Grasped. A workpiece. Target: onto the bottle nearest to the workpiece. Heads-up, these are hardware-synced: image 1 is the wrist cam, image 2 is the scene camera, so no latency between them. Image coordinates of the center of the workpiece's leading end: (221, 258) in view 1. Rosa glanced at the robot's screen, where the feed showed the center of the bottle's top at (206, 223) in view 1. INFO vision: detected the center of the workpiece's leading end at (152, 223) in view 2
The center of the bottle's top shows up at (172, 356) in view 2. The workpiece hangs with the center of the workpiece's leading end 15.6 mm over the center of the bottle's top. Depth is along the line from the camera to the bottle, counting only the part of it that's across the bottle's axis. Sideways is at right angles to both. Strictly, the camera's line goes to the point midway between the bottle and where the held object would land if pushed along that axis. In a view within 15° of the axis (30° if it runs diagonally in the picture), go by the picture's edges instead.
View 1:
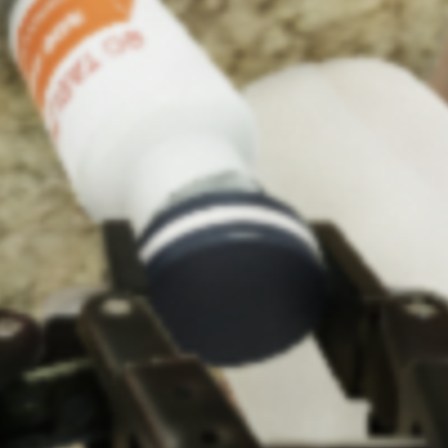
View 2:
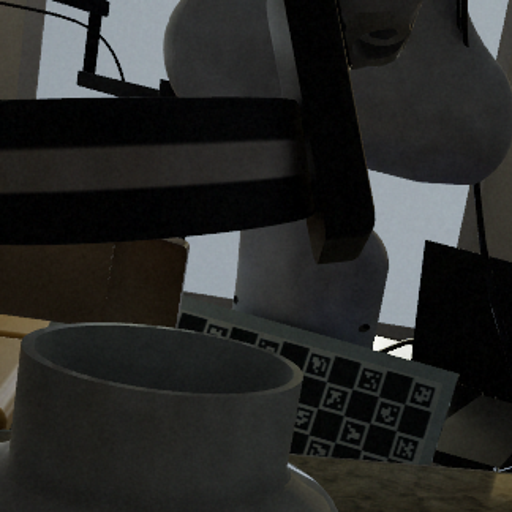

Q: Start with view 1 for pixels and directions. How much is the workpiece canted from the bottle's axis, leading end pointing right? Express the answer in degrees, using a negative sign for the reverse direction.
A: +13.6
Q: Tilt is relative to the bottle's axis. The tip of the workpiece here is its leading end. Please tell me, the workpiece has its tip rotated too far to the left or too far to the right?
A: Too far to the right.
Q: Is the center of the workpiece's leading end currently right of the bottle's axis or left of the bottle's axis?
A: Left
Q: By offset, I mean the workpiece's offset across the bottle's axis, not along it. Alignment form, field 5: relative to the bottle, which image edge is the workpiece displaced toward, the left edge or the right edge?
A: Left edge
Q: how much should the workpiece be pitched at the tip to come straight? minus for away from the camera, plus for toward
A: +9.5°
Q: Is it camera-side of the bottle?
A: Yes.
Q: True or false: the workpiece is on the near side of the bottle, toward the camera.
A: True
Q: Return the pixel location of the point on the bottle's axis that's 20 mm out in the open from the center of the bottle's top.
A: (245, 284)
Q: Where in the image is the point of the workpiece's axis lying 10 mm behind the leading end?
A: (229, 293)
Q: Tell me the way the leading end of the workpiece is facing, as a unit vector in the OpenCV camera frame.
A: [0.00, -0.59, 0.81]
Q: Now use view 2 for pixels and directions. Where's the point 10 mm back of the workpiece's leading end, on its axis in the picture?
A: (136, 140)
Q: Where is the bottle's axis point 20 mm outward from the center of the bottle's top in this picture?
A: (195, 200)
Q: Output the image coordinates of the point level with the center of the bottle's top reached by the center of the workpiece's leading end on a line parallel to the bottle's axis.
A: (136, 342)
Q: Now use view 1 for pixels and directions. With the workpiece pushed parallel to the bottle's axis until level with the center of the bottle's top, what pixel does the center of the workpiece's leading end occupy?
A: (192, 211)
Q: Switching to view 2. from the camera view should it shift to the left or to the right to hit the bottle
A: to the right
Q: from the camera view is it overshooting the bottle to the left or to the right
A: to the left
